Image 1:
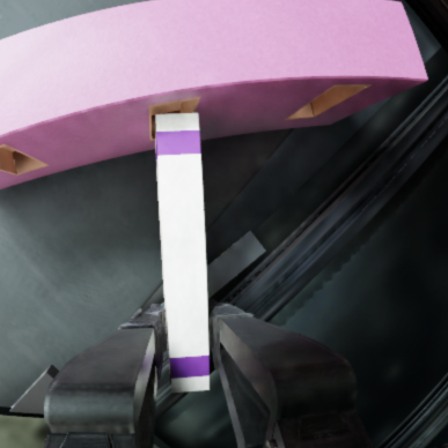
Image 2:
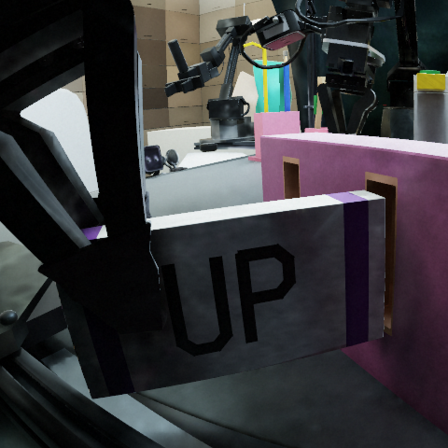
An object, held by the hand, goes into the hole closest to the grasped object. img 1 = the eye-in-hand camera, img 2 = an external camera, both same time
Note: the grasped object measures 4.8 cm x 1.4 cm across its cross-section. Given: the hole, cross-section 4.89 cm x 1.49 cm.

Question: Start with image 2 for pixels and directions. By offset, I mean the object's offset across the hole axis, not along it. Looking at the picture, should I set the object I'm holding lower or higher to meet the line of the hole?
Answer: higher

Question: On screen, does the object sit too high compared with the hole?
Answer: No

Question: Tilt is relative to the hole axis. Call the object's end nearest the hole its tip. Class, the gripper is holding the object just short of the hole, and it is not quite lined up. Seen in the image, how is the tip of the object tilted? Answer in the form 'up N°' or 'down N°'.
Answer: down 3°

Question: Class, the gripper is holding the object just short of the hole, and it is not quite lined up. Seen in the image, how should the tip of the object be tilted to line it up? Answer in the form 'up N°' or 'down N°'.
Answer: up 3°

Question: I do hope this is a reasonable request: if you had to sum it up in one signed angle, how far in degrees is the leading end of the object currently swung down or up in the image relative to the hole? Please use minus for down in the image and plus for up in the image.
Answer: -3°

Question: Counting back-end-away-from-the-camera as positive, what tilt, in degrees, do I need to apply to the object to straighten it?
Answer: -8 degrees

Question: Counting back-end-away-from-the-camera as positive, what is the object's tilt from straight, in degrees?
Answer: 8 degrees

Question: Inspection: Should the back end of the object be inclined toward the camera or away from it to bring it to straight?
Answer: The back end should be inclined 8° toward the camera.
